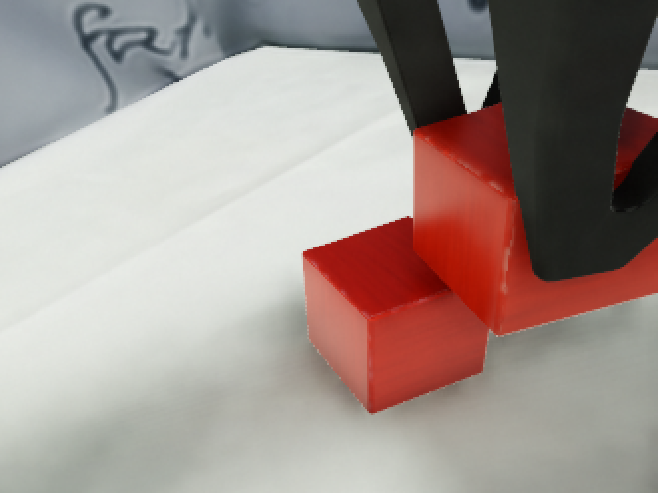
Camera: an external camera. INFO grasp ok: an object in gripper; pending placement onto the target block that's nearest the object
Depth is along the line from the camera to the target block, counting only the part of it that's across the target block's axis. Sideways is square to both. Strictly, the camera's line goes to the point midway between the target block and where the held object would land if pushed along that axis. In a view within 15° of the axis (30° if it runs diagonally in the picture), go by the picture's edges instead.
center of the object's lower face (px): (524, 269)
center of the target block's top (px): (391, 260)
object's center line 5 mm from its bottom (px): (526, 250)
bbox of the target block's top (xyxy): [299, 212, 501, 319]
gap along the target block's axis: 3.3 mm
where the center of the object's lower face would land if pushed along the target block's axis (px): (521, 282)
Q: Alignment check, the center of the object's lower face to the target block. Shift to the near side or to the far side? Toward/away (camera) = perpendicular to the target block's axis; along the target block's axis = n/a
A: far side
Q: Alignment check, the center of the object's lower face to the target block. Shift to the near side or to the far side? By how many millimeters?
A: 4.4 mm to the far side
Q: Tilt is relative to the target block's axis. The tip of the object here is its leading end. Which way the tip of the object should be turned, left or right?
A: It should be turned to the left.
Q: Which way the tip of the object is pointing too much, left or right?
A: It points too much to the right.
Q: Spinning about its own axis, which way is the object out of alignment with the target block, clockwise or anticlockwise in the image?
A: It's out clockwise.
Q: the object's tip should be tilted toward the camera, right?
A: yes
